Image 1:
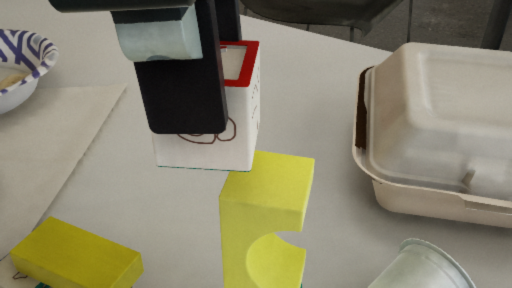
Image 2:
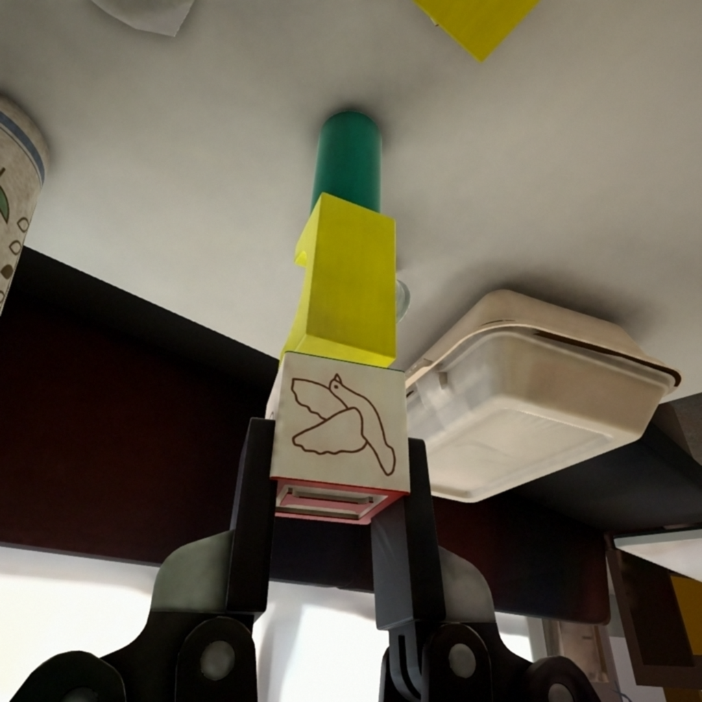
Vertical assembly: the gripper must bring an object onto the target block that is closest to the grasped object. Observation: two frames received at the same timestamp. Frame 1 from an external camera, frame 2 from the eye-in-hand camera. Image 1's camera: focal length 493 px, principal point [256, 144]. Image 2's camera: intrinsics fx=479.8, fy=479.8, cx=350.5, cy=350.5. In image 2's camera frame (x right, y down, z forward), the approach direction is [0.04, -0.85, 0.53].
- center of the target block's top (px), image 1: [268, 176]
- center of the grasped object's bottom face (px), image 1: [211, 141]
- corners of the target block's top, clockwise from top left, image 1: [239, 146], [315, 157], [303, 211], [217, 196]
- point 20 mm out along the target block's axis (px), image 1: [270, 130]
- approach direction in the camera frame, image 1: [-0.01, 0.80, 0.59]
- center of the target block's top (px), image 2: [334, 369]
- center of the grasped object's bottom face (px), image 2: [331, 389]
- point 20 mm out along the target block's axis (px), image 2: [330, 428]
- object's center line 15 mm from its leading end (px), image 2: [328, 443]
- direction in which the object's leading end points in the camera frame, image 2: [0.02, -0.84, 0.54]
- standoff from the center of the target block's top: 17 mm
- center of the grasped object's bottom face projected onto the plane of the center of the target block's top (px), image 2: [335, 334]
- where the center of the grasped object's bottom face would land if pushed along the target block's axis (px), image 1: [213, 181]
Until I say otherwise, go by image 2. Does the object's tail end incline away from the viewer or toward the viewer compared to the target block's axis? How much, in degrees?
1 degree toward
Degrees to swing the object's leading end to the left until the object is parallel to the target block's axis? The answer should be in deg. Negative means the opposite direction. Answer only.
-1
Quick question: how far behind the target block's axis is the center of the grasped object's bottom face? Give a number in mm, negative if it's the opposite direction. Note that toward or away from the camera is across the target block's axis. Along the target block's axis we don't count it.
-20
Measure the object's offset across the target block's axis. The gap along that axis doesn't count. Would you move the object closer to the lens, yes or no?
No
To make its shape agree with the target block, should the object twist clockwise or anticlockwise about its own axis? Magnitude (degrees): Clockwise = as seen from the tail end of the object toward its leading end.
7 degrees clockwise
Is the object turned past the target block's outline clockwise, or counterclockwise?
counterclockwise
